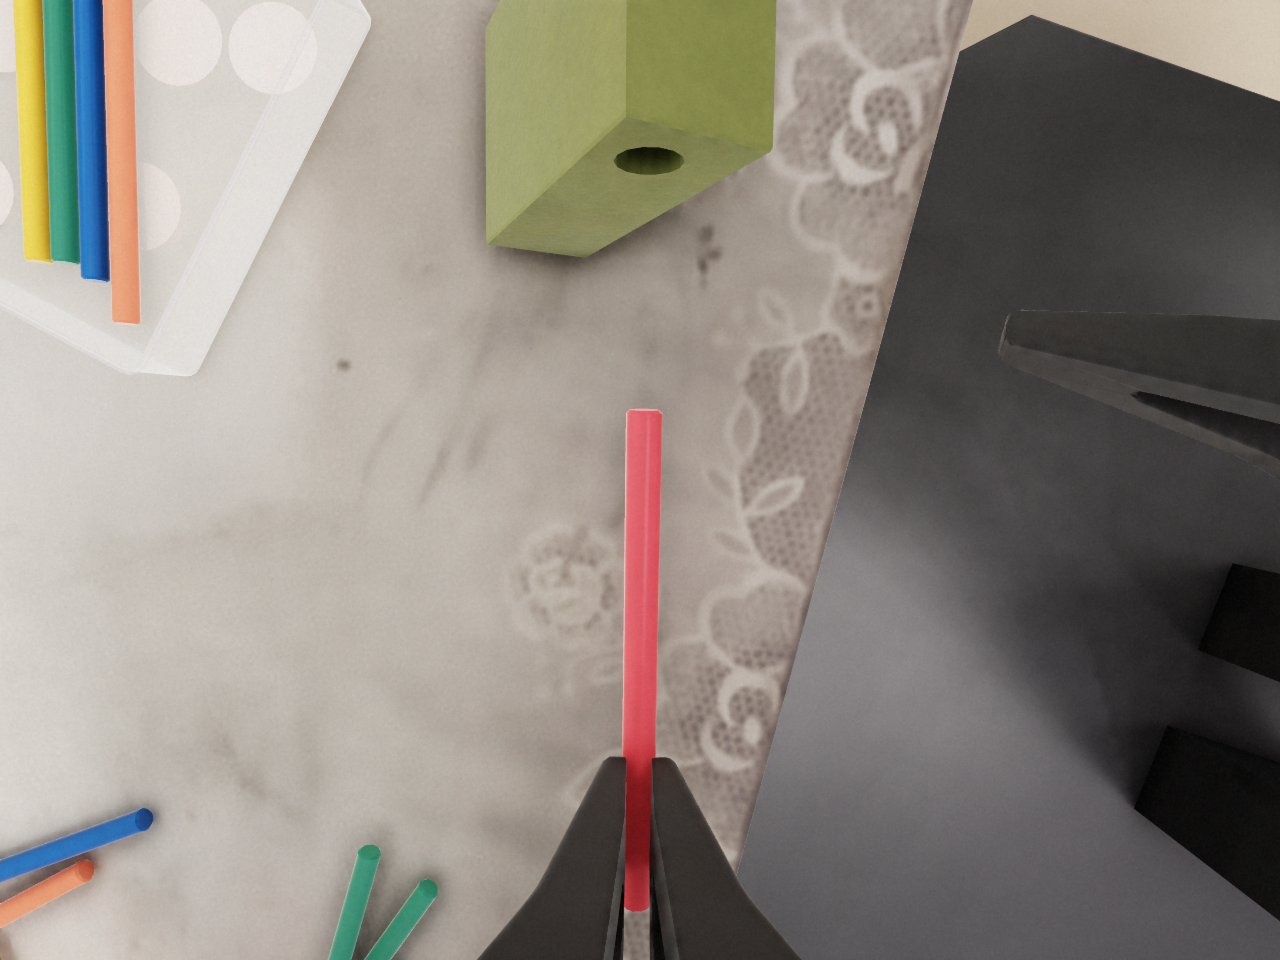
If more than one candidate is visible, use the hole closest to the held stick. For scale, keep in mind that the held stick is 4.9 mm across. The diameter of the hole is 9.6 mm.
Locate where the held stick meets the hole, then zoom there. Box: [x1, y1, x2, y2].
[190, 0, 900, 710]
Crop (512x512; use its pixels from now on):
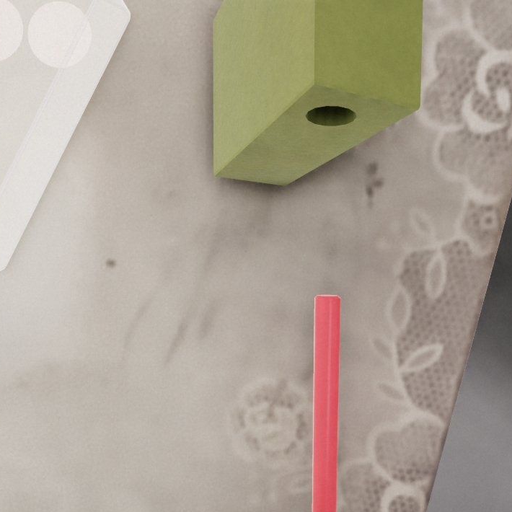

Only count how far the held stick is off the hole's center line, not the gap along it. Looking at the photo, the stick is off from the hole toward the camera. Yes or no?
Yes

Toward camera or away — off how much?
3.4 mm toward the camera.

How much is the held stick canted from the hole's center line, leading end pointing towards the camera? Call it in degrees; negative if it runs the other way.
+6

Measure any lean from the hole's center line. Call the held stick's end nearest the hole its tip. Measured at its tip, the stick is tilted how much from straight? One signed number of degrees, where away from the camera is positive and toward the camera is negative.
-6°
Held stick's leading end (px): [327, 295]
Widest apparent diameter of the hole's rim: 51 px
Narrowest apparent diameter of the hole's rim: 20 px
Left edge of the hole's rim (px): [305, 116]
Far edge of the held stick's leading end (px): [327, 294]
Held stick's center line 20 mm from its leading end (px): [326, 399]
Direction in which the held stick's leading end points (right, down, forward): [0.01, -0.99, -0.17]
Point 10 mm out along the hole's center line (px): [330, 170]
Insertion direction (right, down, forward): [0.01, -1.00, -0.07]
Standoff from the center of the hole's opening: 33.6 mm
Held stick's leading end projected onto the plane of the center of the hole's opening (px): [329, 109]
